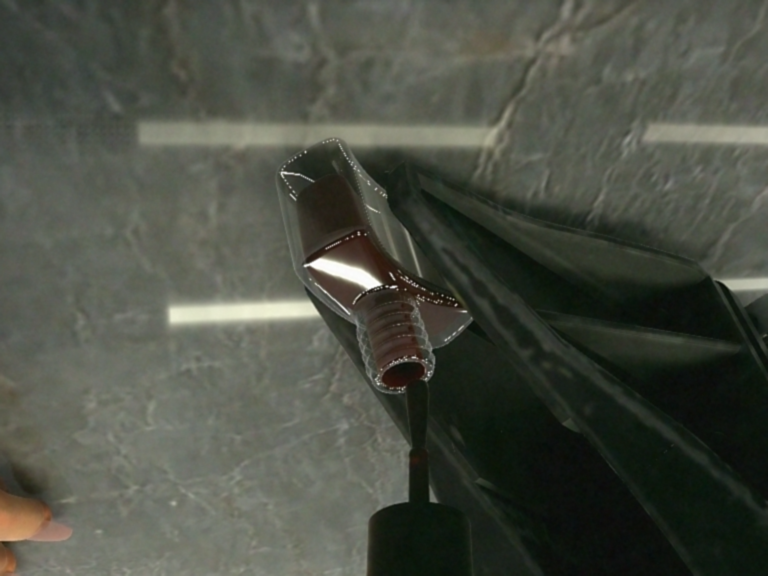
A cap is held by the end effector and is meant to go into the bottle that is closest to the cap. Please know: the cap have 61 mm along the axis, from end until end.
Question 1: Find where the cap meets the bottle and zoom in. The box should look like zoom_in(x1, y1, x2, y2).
zoom_in(290, 320, 510, 540)
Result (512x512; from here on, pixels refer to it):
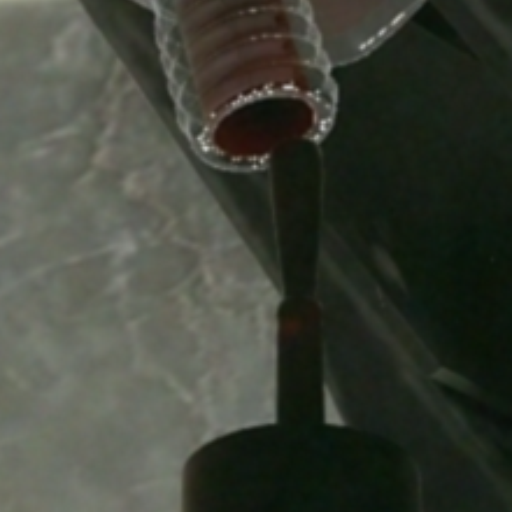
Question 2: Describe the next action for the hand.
Swing the cap's rear end 12° right and 3° away from the camera, pivoting on its leading end. Shift the cap 1.9 mm left. Then guide it straight in.
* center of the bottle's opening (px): (264,128)
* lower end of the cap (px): (296,146)
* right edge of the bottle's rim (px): (313,115)
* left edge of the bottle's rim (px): (214,141)
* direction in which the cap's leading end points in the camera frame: [0.02, -0.76, 0.65]
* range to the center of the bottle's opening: 14.2 cm
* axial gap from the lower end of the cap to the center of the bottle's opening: 2.2 mm
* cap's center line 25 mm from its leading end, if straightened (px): (383,471)
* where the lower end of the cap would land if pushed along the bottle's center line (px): (289,121)
